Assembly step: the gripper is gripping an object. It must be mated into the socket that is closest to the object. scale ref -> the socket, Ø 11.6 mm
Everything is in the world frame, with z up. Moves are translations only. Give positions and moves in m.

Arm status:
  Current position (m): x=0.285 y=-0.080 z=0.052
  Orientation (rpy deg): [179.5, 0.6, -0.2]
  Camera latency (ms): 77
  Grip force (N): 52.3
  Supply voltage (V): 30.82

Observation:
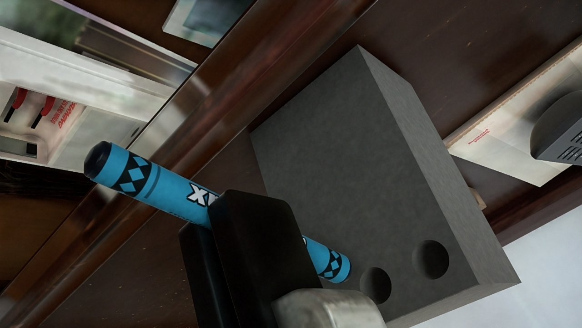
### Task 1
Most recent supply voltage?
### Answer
30.82 V
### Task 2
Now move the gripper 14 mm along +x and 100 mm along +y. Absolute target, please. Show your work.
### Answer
Now at x=0.285 y=-0.080 z=0.052
Move by x=0.014 y=0.100 z=0.000
x: 0.285 + 0.014 = 0.299
y: -0.080 + 0.100 = 0.020
z: 0.052 + 0.000 = 0.052
So: x=0.299 y=0.020 z=0.052
